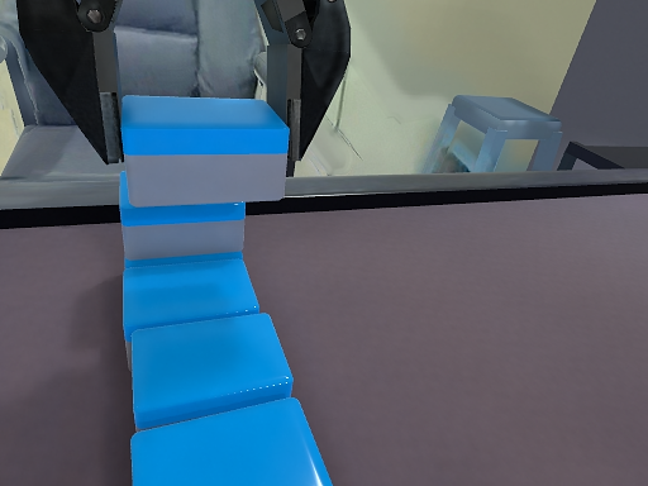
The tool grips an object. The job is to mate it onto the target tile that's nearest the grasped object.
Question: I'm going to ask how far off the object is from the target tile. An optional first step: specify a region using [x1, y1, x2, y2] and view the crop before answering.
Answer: [30, 0, 400, 370]
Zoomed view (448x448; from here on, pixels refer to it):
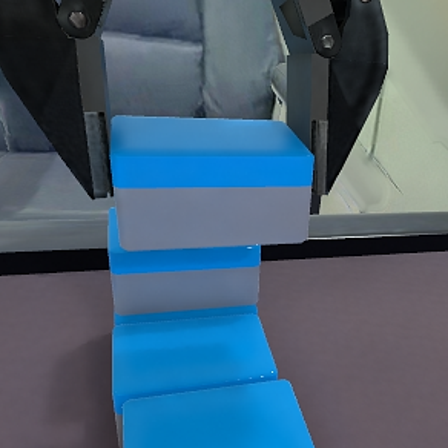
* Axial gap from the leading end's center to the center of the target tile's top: 0.0462 m
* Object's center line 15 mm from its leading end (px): x=210, y=174
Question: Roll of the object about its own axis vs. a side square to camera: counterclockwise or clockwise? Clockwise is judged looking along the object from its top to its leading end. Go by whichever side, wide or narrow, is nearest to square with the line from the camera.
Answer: Counterclockwise
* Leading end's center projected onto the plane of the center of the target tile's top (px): x=211, y=341
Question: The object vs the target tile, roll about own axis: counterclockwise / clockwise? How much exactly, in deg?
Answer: 0°
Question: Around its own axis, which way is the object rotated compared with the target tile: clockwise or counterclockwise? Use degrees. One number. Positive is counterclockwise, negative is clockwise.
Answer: 0
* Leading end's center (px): x=211, y=221
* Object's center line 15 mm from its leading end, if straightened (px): x=211, y=174
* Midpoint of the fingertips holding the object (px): x=211, y=192
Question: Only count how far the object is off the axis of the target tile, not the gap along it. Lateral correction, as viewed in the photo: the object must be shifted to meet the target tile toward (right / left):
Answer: Left
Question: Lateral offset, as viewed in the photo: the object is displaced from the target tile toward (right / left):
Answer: Right
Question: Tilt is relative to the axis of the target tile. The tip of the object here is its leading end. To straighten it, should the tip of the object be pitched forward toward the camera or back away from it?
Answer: The tip should be pitched back away from the camera.
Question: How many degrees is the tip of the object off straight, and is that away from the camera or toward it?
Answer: 2°, toward the camera
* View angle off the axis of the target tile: 51°
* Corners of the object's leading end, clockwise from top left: x=119, y=200, x=280, y=197, x=309, y=244, x=120, y=253
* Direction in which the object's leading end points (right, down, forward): [-0.12, 0.85, 0.51]
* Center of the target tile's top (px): x=193, y=347
